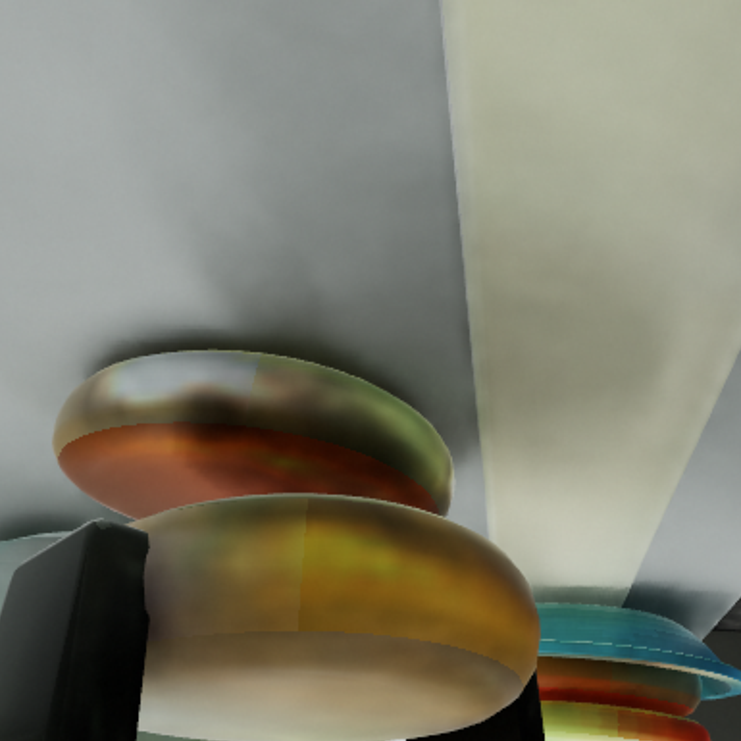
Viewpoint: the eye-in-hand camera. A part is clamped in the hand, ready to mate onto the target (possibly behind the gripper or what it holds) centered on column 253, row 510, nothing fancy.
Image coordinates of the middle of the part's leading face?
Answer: (310, 564)
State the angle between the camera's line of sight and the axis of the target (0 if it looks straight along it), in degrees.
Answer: 74°
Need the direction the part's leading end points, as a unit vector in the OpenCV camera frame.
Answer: [-0.02, -0.83, 0.56]
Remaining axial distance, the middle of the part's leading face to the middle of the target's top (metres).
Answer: 0.0135 m
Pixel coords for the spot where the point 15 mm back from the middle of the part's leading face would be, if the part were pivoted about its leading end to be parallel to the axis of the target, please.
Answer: (294, 680)
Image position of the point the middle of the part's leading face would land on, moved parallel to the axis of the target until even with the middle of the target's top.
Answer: (323, 471)
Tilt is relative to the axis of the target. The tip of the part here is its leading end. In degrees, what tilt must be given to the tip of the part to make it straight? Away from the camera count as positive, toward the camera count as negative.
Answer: -6°
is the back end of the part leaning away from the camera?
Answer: no
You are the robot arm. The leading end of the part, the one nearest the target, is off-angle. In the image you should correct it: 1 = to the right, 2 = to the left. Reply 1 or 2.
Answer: 1
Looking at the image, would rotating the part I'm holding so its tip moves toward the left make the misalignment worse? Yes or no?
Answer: Yes
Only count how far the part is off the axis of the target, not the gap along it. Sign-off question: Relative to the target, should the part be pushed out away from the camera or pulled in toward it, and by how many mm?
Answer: Out away from the camera, 24.2 mm
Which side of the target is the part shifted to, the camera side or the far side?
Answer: The camera side, 24.2 mm.
